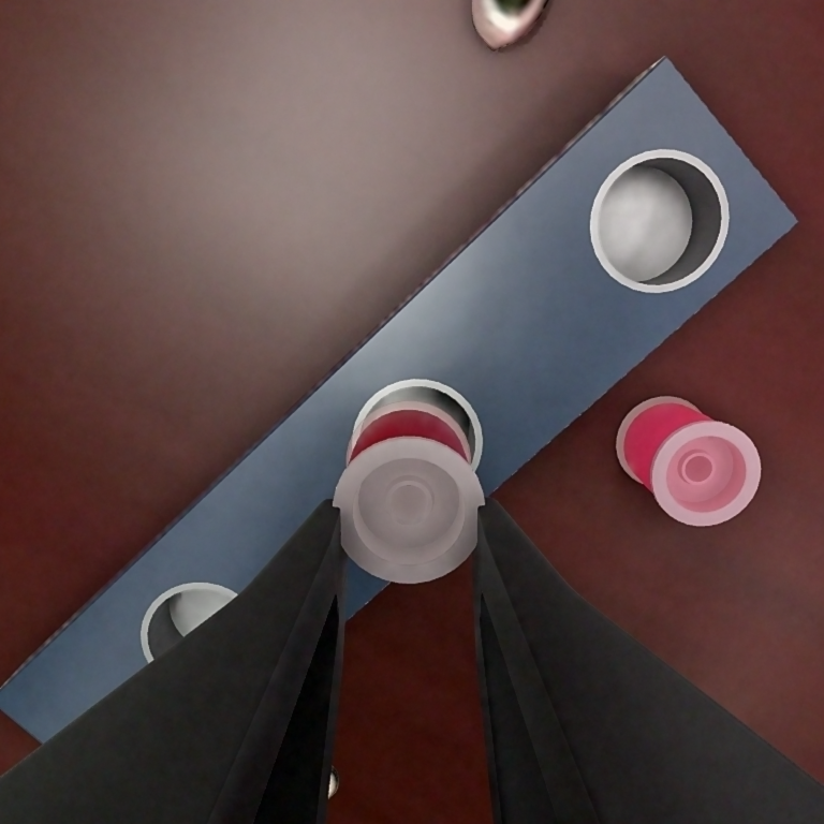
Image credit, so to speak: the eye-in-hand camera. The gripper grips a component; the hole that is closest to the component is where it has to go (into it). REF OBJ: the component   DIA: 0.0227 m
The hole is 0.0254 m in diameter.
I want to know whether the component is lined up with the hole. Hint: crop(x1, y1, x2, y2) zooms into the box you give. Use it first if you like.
crop(290, 320, 560, 590)
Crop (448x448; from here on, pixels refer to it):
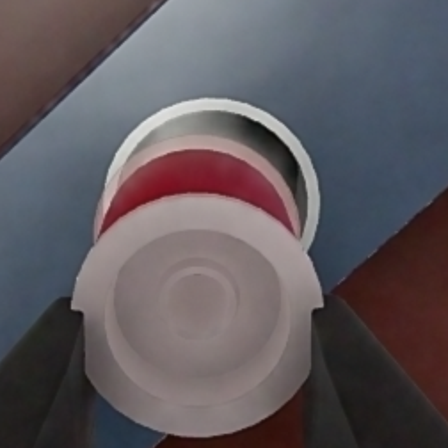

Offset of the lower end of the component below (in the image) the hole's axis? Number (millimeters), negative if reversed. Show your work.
Leading end at (196, 232), hole at (211, 205)
Gap along the axis ≈ 25.2 mm
Pushed straight in, it lands at (196, 179)
Its miss has a component of 25.7 px toward the top of the picture
Scale that way ≈ 7.39 px/mm
Offset = 25.7 / 7.39 = 3.5 mm
Answer: -3.5

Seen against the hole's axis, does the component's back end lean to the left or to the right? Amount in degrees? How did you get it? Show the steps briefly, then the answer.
Leading end at (196, 232)
20 mm back along its center line: (197, 291)
If it were straight, that would be at (197, 291)
The difference has a component of 0.1 px to the left
At about 10.54 px/mm, that's 0.1 / 10.54 = 0.0 mm
Its back end leans asin(0.0 / 20) = 0° that way
Answer: 0°
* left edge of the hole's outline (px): (114, 205)
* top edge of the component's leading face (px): (196, 132)
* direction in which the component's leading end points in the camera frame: [-0.01, -0.22, 0.98]
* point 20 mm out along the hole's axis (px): (214, 249)
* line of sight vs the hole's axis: 15°
